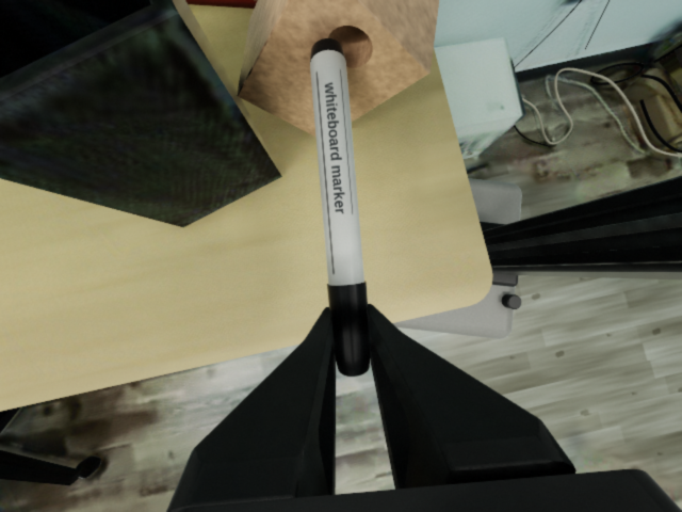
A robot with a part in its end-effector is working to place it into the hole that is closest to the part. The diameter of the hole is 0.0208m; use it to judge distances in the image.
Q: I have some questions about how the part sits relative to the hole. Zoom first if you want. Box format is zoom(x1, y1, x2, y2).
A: zoom(190, 0, 430, 240)
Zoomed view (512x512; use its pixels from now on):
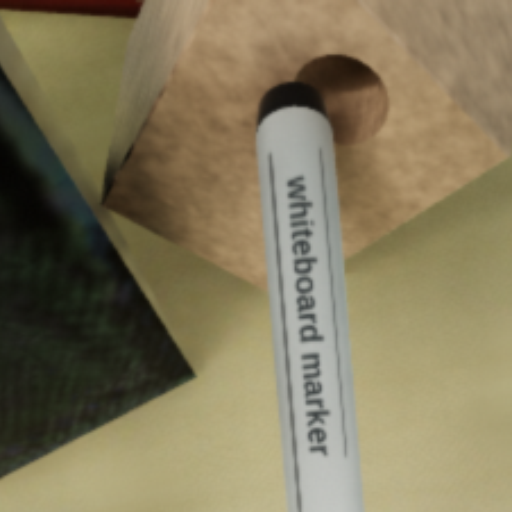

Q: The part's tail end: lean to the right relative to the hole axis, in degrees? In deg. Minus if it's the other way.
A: 13.2

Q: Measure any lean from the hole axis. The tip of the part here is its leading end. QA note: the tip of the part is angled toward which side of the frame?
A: Left

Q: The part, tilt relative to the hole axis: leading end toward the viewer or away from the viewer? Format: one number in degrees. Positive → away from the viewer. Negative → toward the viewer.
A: -1.4

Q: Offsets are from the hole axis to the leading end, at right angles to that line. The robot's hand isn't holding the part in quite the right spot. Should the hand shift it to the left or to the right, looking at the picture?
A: It should shift it to the right.

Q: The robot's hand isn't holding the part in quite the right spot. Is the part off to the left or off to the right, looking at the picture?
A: It's off to the left.
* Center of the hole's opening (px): [340, 103]
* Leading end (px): [291, 107]
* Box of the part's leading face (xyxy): [256, 76, 326, 135]
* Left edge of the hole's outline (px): [291, 90]
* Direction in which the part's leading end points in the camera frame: [-0.08, -1.00, 0.00]
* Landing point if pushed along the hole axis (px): [293, 94]
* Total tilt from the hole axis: 13.3°
